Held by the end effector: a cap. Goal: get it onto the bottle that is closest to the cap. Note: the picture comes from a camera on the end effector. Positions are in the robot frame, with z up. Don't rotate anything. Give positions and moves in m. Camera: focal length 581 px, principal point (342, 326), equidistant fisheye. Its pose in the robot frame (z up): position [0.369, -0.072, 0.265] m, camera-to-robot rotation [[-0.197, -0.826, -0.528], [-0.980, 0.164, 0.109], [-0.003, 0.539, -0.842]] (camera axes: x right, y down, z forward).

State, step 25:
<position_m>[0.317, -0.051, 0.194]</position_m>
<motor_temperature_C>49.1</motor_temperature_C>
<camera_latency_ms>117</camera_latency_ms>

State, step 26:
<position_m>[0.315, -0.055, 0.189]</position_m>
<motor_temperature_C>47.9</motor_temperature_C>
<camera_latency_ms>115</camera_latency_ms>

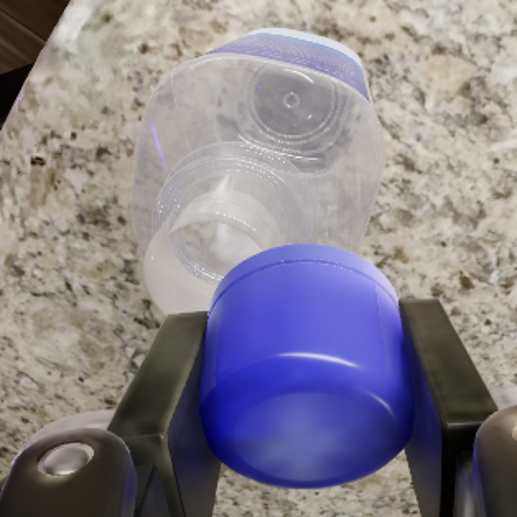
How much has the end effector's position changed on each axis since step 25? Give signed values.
[-0.002, -0.004, -0.005]
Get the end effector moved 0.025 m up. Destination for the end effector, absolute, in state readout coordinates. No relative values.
[0.315, -0.055, 0.214]
